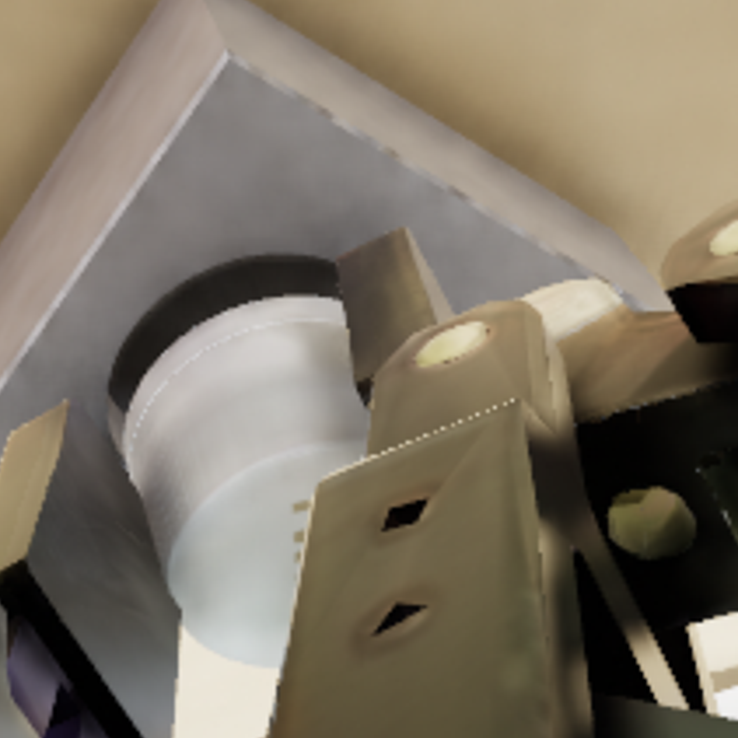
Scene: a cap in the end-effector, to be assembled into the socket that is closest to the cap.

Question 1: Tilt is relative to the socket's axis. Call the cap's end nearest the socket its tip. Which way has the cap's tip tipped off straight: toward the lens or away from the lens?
Toward the lens, by 2.8°.
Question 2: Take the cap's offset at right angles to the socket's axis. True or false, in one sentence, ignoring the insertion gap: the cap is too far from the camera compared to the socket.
True, it is too far from the camera.
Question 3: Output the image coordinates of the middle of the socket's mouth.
(258, 389)
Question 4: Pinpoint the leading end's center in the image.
(273, 423)
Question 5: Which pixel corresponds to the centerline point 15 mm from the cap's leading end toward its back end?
(305, 516)
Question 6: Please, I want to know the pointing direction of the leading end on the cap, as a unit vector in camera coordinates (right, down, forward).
[-0.15, -0.61, 0.78]
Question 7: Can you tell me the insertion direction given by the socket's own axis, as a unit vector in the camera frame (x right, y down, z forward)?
[-0.14, -0.57, 0.81]
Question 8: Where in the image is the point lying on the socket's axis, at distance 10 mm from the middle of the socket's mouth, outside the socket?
(277, 442)
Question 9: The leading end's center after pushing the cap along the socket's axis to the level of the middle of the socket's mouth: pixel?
(263, 395)
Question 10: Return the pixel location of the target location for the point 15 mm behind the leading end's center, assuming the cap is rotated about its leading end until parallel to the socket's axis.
(304, 511)
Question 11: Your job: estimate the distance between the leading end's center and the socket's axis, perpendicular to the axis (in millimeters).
1.1 mm
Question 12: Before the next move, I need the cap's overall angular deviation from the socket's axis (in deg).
2.8°
